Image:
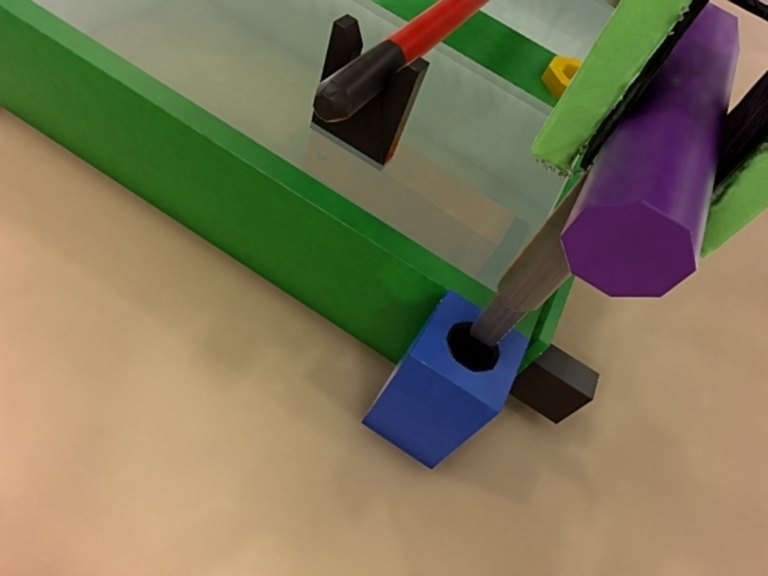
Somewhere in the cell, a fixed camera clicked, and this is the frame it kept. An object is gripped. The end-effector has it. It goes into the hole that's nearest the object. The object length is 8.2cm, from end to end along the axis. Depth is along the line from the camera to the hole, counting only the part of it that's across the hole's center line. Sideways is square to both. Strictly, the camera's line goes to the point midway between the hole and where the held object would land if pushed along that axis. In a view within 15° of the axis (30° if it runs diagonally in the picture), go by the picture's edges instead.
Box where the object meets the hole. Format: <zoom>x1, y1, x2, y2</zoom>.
<zoom>420, 240, 560, 380</zoom>
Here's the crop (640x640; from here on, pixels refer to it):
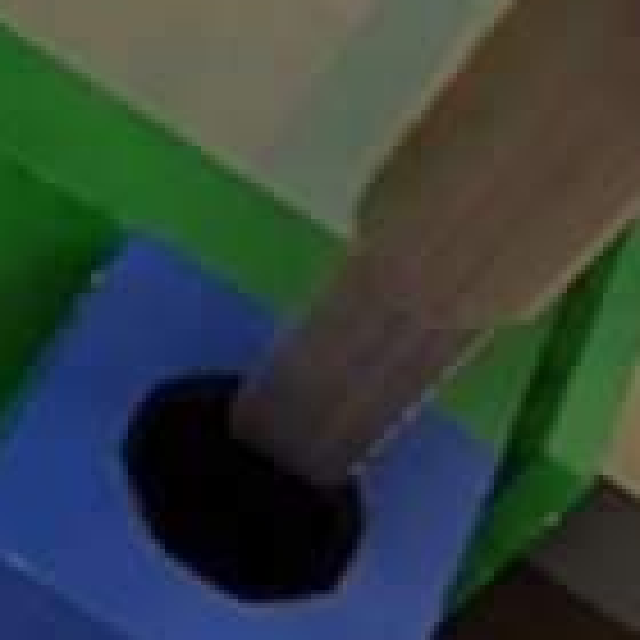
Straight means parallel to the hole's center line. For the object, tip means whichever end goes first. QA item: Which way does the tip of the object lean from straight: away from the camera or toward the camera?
The tip leans 4.3° away from the camera.
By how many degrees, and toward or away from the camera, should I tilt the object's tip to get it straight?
4.3 degrees, toward the camera.
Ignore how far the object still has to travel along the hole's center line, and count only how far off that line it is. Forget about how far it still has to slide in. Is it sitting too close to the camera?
No
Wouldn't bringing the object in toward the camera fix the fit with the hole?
Yes
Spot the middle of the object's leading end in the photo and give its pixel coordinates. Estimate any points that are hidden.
[288, 425]
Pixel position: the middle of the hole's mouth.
[243, 484]
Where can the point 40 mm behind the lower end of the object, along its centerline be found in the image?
[631, 38]
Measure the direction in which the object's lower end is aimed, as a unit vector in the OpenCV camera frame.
[-0.25, 0.53, 0.81]
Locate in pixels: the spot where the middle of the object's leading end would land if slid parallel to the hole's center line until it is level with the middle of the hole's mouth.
[276, 439]
